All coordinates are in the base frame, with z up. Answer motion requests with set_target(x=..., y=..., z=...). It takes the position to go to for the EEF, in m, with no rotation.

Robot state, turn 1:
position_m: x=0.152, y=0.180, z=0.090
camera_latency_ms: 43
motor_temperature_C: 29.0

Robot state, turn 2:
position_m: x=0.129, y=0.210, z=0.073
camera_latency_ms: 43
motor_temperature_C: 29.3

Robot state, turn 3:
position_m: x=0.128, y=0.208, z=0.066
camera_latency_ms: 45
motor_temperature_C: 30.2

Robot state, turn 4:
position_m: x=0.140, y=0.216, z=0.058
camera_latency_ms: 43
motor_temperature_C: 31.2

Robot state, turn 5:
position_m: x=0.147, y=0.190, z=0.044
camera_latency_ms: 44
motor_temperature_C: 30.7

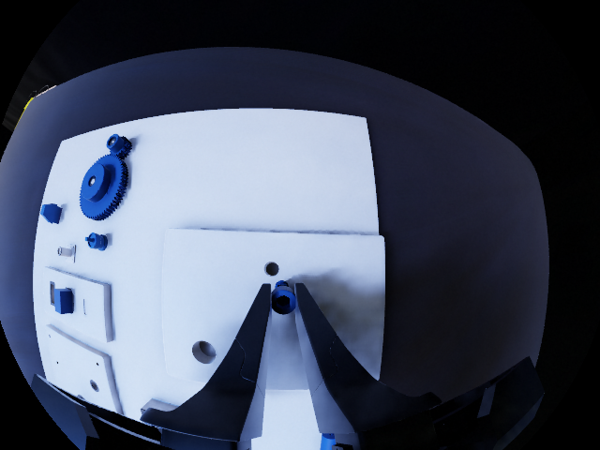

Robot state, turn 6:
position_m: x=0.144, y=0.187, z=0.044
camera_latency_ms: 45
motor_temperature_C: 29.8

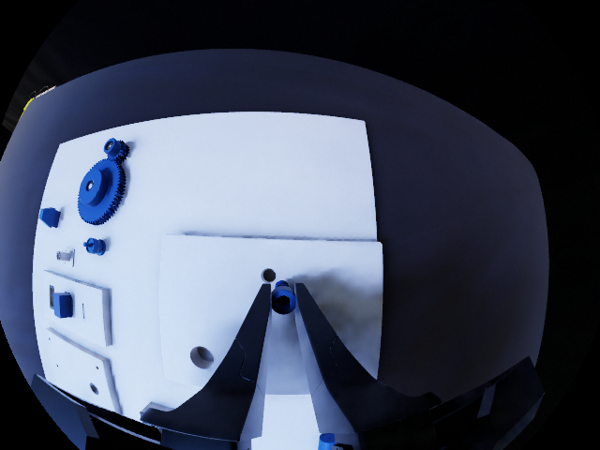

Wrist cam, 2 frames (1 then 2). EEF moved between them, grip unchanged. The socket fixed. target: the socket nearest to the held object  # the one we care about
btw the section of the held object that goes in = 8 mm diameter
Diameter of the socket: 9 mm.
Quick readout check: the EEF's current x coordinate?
0.144 m
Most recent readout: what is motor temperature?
29.8 C
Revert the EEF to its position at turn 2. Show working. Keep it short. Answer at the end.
Now at x=0.144, y=0.187, z=0.044
Move by x=-0.015, y=0.023, z=0.029
x: 0.144 - 0.015 = 0.129
y: 0.187 + 0.023 = 0.210
z: 0.044 + 0.029 = 0.073
Answer: set_target(x=0.129, y=0.210, z=0.073)
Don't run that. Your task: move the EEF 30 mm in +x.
set_target(x=0.174, y=0.187, z=0.044)
